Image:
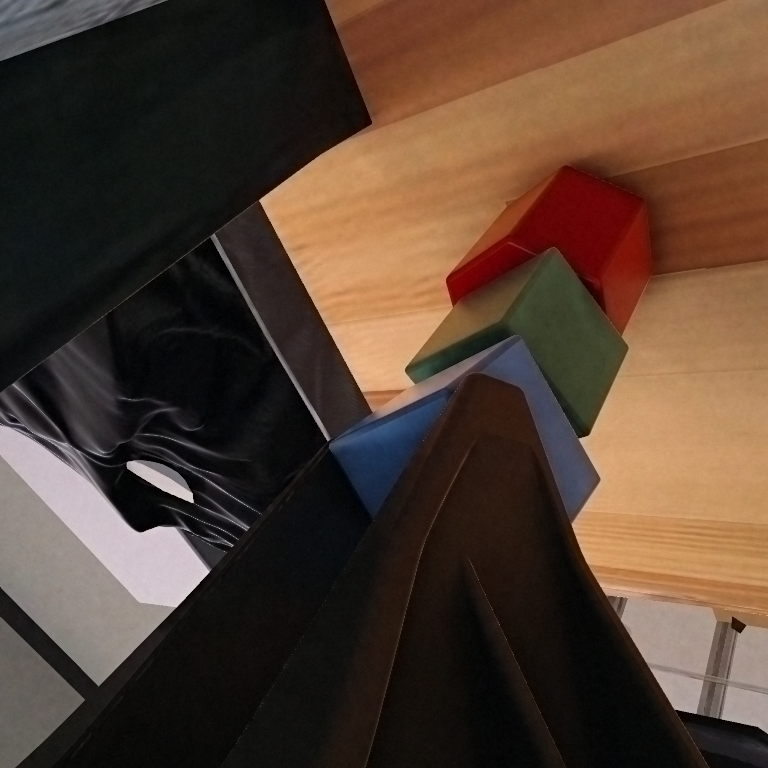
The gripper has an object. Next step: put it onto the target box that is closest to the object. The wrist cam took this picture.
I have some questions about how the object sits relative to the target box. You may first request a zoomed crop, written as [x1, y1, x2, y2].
[380, 200, 760, 580]
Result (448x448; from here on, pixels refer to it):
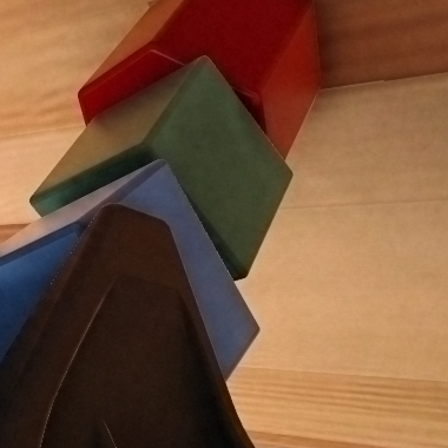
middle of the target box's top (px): (130,238)
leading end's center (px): (140,272)
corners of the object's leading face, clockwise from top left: (31,221), (166,154), (265,330), (119,374)
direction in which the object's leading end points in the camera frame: [0.54, -0.35, 0.76]
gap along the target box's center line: 7.5 mm
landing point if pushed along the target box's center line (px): (157,243)
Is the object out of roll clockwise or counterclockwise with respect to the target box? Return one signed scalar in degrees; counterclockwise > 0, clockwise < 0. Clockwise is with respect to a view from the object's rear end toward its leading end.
0
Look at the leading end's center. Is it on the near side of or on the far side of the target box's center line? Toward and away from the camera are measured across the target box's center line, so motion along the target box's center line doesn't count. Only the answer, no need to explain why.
near side
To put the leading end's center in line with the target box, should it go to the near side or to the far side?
far side
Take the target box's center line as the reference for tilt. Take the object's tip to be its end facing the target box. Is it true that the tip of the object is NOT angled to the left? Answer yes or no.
yes
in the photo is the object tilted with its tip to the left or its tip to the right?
right
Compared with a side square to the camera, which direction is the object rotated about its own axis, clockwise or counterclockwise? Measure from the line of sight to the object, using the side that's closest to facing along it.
clockwise
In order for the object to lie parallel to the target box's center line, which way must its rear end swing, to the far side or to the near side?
far side
